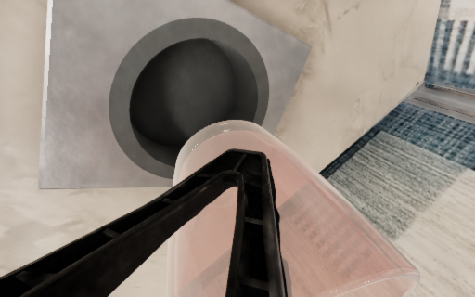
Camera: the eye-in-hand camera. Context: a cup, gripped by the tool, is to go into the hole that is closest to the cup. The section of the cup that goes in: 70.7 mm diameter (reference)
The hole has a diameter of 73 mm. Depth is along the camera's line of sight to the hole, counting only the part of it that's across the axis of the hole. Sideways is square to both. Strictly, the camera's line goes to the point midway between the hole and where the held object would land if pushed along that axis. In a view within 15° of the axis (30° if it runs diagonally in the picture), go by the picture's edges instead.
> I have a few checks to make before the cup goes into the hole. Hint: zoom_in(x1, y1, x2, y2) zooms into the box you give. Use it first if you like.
zoom_in(50, 0, 340, 290)
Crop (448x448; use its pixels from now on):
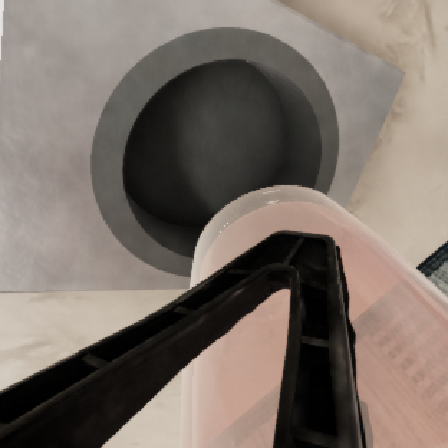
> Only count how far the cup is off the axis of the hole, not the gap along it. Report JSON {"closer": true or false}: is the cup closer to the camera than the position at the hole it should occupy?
{"closer": false}
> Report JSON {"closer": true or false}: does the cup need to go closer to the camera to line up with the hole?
{"closer": true}
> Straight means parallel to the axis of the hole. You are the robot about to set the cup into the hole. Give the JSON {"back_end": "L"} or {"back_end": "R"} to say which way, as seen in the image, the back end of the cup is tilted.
{"back_end": "L"}
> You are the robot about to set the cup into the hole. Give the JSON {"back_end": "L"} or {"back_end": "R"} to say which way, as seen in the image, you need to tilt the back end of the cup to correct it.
{"back_end": "R"}
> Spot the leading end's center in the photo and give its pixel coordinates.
[273, 250]
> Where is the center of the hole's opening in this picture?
[235, 172]
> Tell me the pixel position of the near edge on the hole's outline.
[159, 88]
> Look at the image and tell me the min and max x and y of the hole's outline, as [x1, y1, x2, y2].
[123, 59, 321, 260]
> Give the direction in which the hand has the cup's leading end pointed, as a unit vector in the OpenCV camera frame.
[-0.30, -0.59, 0.75]
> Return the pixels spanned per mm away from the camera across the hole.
2.5
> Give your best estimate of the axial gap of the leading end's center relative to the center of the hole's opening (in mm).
9 mm
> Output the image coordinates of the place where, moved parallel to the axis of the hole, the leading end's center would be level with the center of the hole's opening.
[263, 239]
